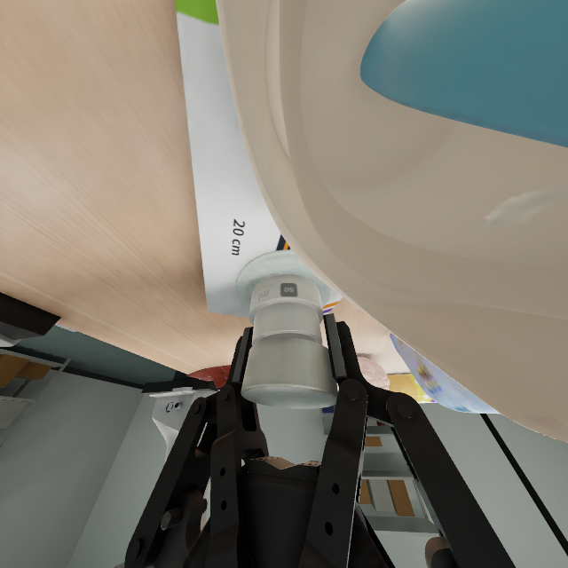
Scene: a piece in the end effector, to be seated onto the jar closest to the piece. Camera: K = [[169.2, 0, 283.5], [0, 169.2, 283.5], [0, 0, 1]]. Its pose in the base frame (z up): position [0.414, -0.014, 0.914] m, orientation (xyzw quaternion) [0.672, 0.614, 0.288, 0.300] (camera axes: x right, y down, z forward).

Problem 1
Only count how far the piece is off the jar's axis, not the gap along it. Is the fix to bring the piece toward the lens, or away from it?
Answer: Toward the lens, 8.2 mm.
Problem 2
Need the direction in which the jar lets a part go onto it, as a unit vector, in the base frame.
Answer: [0.00, 0.00, -1.00]
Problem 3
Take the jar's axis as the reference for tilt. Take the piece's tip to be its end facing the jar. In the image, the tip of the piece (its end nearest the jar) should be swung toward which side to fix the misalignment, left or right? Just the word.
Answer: left
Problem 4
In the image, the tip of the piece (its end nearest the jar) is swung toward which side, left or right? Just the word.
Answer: right
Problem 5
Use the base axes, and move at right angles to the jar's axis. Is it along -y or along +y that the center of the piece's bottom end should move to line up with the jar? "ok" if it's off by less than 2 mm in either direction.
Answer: ok
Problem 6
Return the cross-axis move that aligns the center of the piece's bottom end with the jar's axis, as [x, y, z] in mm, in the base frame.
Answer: [-8.2, -1.4, 0.0]
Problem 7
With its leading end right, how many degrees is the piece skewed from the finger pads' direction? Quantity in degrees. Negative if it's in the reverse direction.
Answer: 0
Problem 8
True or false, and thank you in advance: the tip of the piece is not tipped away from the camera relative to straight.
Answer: False
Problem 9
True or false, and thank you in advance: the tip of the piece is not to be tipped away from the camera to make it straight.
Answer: True
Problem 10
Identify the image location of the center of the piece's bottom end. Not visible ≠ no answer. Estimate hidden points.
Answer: (290, 357)
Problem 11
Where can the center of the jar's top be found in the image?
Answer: (287, 346)
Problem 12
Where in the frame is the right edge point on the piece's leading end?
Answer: (332, 359)
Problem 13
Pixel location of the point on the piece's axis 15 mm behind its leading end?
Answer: (289, 383)
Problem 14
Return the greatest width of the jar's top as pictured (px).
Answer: 71
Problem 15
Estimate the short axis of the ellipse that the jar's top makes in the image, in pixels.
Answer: 27
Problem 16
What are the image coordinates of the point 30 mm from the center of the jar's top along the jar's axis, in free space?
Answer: (289, 405)
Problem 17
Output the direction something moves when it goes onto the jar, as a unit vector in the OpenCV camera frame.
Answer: [-0.02, -0.76, 0.66]
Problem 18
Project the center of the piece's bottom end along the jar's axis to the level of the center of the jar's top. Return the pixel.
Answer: (290, 350)
